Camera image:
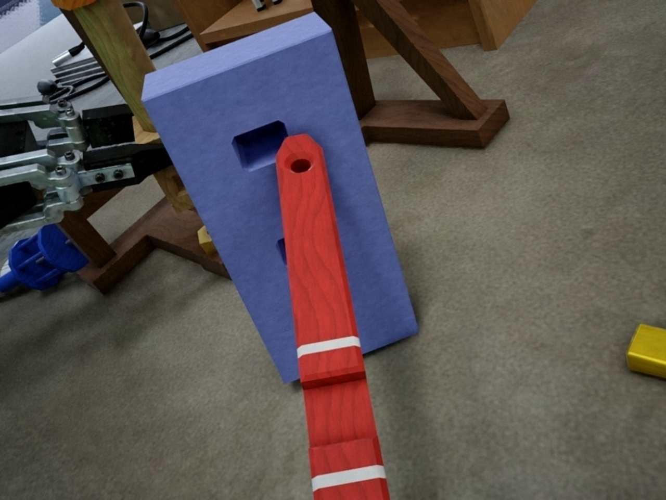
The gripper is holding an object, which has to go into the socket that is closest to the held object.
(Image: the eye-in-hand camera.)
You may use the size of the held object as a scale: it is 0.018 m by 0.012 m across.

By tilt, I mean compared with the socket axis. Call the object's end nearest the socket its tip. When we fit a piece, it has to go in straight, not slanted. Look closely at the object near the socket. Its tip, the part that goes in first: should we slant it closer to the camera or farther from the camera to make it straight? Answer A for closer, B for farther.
B
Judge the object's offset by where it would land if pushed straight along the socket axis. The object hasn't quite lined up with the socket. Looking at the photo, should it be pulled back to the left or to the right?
It should be pulled back to the left.
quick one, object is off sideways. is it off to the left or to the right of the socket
to the right
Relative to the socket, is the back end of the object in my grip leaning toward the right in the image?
No
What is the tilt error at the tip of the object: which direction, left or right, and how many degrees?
Right, 8.9°
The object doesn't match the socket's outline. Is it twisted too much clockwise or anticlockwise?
clockwise
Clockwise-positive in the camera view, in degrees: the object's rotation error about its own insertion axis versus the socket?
7.1°
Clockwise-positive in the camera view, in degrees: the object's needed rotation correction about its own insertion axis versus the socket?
-7.1°
